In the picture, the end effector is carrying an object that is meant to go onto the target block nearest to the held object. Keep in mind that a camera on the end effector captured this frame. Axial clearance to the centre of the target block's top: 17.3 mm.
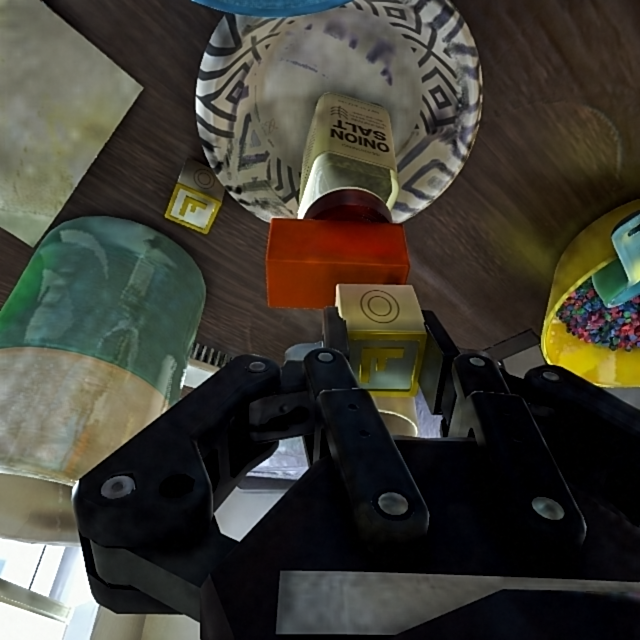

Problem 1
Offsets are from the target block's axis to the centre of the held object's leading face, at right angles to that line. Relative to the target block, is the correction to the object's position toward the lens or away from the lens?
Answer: Away from the lens

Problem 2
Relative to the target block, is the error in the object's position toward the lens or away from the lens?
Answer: Toward the lens

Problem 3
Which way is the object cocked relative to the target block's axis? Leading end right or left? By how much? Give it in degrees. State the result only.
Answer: left, 3°

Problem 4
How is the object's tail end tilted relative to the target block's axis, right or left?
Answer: right

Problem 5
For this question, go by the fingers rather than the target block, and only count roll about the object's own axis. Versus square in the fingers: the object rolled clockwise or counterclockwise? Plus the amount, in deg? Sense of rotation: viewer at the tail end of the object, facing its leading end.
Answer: counterclockwise, 1°

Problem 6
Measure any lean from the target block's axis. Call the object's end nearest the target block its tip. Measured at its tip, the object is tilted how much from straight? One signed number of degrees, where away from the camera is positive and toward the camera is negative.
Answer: +12°

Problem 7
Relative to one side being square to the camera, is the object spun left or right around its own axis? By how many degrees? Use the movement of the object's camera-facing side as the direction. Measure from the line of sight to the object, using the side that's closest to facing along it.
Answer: right, 14°
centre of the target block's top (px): [336, 288]
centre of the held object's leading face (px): [371, 314]
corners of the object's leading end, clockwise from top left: [336, 282], [413, 284], [402, 343], [332, 342]
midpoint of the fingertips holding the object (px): [374, 331]
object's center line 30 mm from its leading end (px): [380, 365]
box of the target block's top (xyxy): [264, 260, 411, 313]
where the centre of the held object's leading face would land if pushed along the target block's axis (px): [368, 284]
